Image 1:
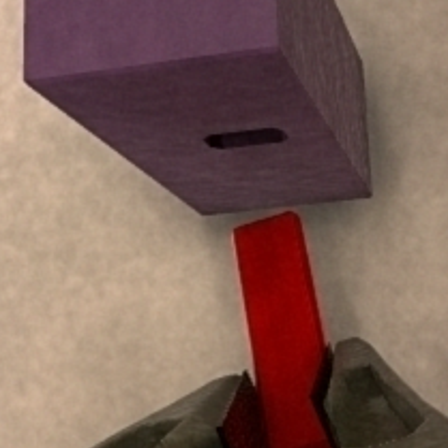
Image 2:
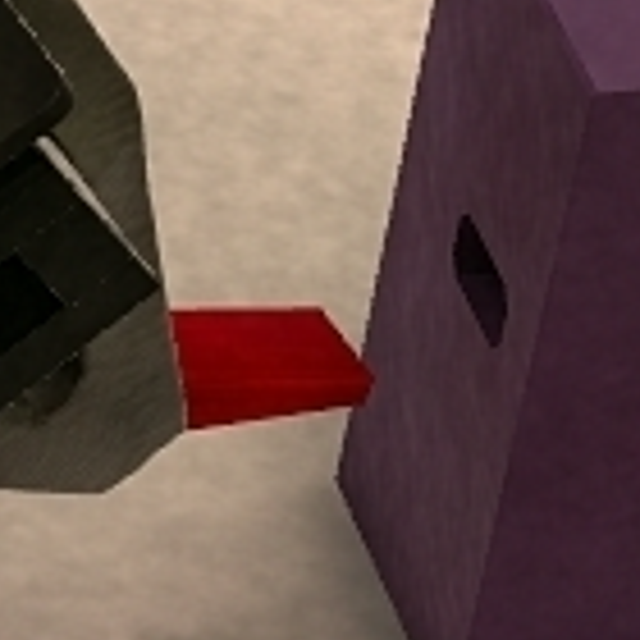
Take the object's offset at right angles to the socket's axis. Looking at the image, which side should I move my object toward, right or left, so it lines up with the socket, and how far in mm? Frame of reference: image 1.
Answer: Left, 2.6 mm
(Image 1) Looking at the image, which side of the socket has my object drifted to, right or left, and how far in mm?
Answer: Right, 2.6 mm
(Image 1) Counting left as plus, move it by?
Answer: 2.6 mm
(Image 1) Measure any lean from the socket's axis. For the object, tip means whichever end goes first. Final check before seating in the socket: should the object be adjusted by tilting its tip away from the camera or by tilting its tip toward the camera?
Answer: It should be adjusted by tilting its tip 14° toward the camera.
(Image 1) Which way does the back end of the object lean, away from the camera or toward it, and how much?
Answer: Toward the camera, 14 degrees.
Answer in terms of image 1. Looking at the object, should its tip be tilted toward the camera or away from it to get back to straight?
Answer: toward
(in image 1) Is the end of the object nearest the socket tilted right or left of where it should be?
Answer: left
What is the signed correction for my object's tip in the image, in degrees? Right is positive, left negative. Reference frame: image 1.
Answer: 8°
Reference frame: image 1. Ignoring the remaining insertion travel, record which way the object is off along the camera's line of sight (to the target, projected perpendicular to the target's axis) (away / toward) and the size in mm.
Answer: Away, 6.9 mm
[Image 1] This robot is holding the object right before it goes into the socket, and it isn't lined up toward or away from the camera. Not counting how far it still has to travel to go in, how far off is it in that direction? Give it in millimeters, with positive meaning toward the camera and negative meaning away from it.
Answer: -6.9 mm
